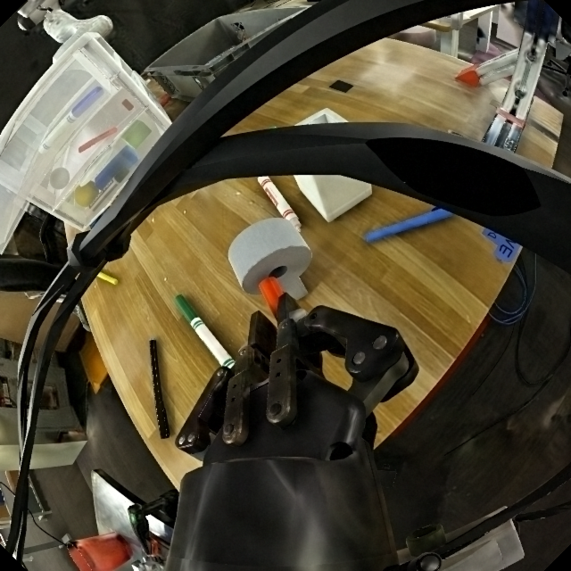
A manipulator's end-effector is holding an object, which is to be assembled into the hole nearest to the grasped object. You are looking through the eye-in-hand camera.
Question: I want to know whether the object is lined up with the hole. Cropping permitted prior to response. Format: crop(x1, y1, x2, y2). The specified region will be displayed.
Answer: crop(230, 220, 330, 320)
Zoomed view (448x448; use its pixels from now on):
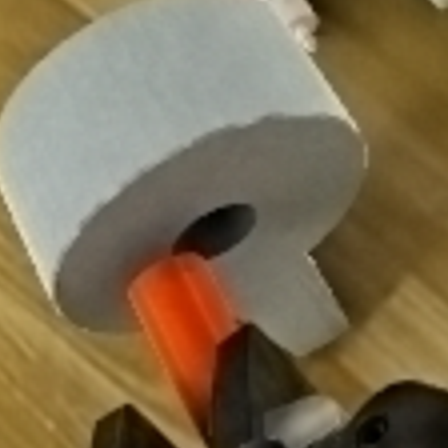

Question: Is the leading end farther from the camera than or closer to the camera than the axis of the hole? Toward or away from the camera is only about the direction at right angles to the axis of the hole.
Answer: Closer

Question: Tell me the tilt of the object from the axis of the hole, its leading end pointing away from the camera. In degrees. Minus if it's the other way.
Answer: -4
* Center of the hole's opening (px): (215, 234)
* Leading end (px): (165, 276)
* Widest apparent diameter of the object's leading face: 83 px
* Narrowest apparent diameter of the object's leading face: 31 px
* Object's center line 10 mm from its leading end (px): (190, 324)
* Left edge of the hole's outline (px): (173, 256)
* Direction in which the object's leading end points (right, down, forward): [-0.45, -0.83, 0.34]
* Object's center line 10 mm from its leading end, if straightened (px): (189, 322)
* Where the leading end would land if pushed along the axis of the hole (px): (153, 253)
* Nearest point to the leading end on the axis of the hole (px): (227, 256)
